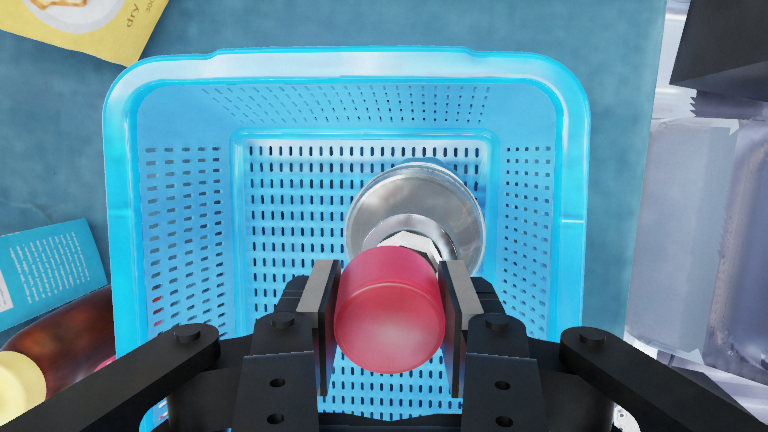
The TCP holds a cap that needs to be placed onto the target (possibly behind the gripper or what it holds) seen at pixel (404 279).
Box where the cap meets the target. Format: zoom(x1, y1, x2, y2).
zoom(330, 200, 520, 390)
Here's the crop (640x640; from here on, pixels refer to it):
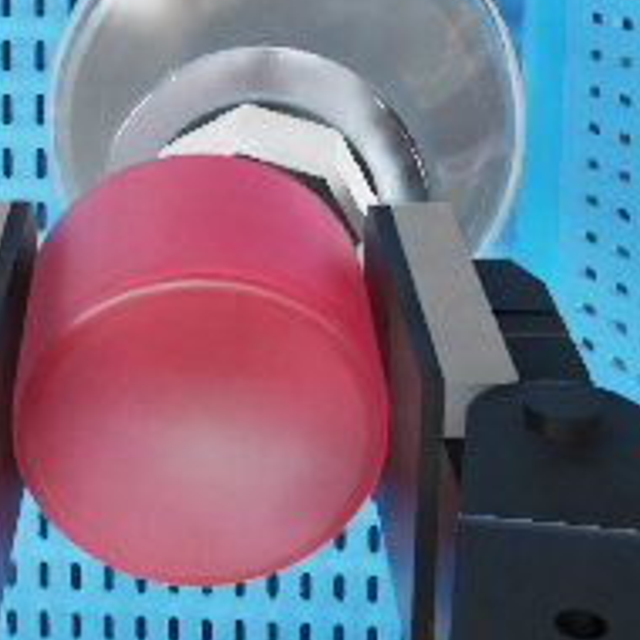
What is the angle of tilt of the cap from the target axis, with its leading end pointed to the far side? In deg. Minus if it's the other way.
-12
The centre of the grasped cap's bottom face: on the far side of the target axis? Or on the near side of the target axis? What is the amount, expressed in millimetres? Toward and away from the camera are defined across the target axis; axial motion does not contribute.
Far side, 3 mm
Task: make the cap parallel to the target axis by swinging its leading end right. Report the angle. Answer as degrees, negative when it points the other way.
9
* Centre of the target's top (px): (249, 268)
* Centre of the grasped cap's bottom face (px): (196, 306)
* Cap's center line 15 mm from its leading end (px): (199, 399)
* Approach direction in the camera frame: [0.09, -0.13, 0.99]
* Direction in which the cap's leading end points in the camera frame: [-0.01, -0.37, 0.93]
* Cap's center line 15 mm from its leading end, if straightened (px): (181, 357)
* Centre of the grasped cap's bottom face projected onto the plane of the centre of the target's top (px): (200, 292)
